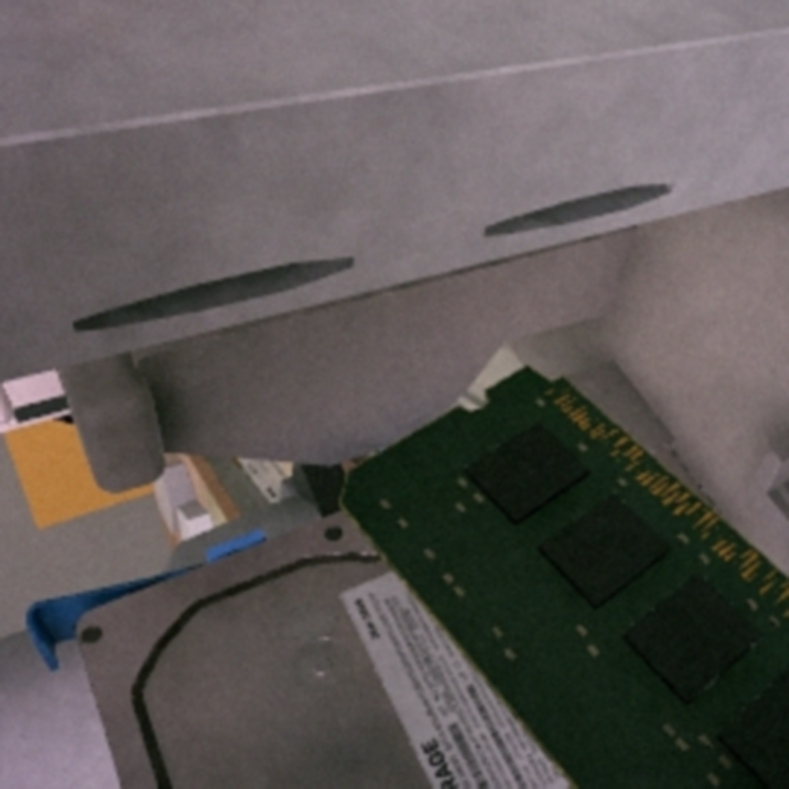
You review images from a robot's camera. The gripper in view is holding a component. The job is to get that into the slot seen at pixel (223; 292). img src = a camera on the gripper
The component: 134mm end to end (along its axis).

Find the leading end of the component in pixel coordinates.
[438, 420]

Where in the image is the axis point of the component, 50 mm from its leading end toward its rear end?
[753, 743]

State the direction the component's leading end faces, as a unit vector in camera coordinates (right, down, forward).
[-0.66, -0.58, 0.48]

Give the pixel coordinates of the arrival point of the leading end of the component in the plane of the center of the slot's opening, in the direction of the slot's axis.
[361, 295]

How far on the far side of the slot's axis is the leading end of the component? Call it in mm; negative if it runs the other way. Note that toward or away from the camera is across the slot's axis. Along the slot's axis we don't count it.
12

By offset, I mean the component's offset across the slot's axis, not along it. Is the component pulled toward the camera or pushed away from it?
pushed

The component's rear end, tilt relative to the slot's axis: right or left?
Right

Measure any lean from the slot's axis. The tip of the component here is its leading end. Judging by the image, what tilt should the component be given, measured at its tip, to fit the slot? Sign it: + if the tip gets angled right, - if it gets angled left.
10.3°
